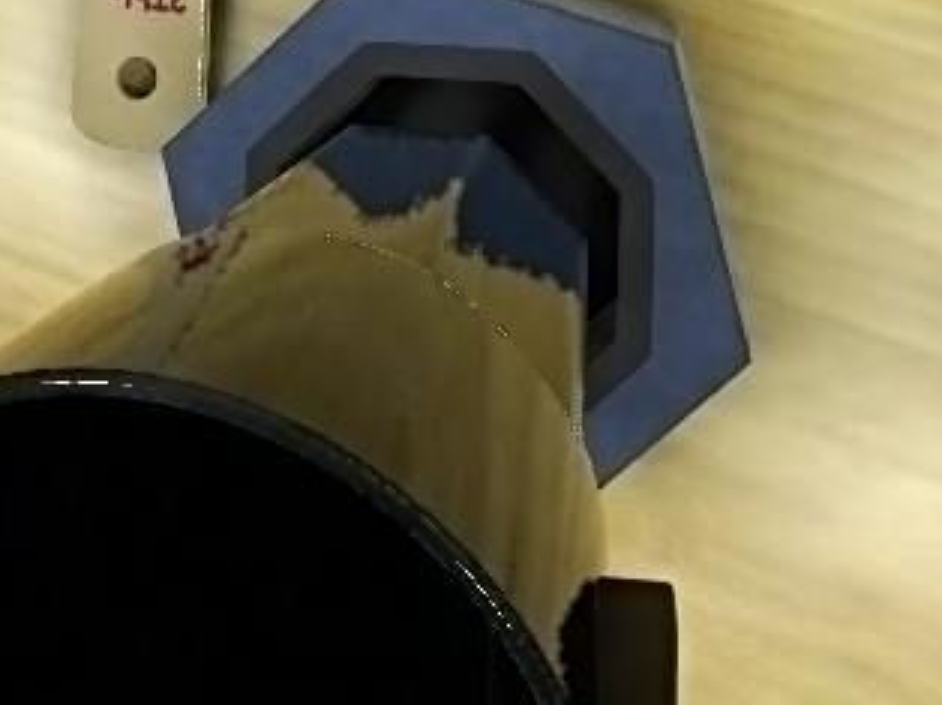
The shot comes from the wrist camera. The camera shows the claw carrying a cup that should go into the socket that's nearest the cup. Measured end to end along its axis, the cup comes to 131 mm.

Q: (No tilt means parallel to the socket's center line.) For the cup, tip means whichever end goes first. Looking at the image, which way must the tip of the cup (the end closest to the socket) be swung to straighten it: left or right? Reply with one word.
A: left

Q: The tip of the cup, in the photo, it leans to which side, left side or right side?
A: right

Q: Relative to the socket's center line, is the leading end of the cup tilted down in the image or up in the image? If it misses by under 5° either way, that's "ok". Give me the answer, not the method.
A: Up

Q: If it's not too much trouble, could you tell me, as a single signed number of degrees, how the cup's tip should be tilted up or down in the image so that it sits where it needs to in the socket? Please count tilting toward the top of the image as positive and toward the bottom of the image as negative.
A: -6.7°
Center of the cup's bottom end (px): x=419, y=289
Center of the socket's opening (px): x=441, y=251
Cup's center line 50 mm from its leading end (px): x=348, y=423

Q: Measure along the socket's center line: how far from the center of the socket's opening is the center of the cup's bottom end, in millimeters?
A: Can't tell exactly when looking along the axis: probably 23 to 54 mm. A side view would settle it.
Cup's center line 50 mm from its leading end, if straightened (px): x=358, y=378
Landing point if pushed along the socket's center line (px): x=445, y=250
